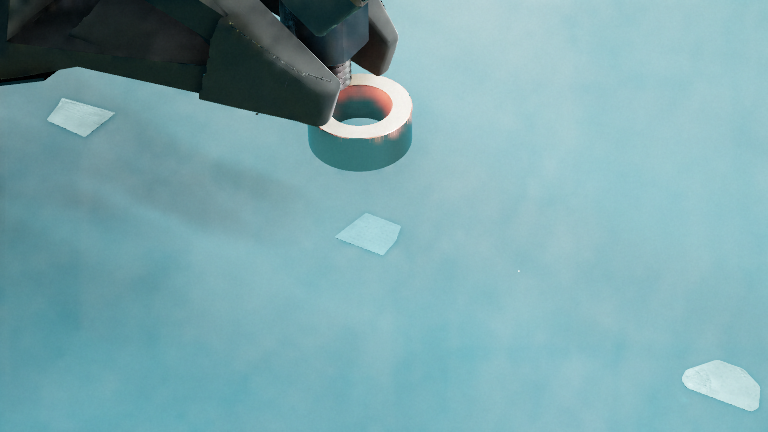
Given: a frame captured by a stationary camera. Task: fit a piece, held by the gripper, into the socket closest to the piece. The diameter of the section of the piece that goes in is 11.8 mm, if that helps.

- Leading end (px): [328, 82]
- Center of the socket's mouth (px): [359, 105]
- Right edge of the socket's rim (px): [392, 103]
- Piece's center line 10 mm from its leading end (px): [326, 47]
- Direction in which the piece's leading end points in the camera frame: [0.00, 0.74, 0.67]
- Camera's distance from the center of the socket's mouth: 34.9 cm
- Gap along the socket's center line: 5.3 mm
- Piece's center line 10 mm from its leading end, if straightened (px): [326, 47]
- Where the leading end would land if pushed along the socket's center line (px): [328, 99]

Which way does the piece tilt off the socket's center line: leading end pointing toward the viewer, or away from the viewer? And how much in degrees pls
0 degrees

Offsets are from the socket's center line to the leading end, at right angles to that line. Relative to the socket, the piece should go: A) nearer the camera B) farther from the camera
A
